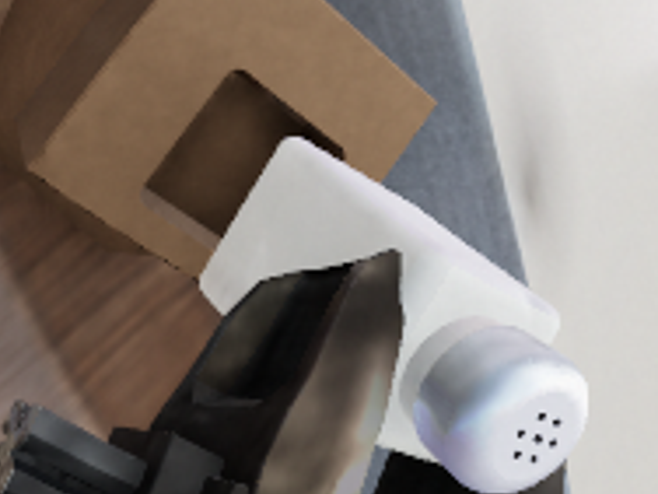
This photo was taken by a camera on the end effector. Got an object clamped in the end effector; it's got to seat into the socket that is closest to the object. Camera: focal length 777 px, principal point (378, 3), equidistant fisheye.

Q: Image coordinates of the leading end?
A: (308, 245)

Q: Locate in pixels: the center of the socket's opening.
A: (246, 176)

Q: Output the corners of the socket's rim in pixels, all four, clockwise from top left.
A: (235, 62), (350, 154), (258, 279), (133, 198)

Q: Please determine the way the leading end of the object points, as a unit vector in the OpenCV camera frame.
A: [-0.44, -0.06, 0.90]

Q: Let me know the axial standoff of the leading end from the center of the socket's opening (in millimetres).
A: 28.9

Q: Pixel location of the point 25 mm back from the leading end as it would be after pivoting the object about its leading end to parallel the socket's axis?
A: (367, 295)

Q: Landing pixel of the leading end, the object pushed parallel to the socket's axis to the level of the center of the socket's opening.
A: (258, 200)

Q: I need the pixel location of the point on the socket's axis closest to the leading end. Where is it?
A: (296, 218)

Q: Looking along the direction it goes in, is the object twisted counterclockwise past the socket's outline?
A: Yes.

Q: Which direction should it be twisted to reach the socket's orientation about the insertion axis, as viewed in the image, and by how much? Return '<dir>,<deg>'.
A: clockwise,6

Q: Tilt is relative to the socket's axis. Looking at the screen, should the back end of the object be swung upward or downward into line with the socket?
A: downward

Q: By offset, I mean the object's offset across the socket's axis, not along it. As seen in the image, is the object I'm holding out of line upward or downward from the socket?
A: downward

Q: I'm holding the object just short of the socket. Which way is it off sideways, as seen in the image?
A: Right.

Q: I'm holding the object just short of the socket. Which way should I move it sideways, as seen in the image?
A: Left.

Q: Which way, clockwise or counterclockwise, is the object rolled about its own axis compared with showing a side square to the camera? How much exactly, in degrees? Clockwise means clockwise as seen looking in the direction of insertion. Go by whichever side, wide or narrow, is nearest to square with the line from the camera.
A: 13° counterclockwise

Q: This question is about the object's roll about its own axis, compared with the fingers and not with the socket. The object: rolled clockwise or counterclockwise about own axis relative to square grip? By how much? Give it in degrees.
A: 7° counterclockwise
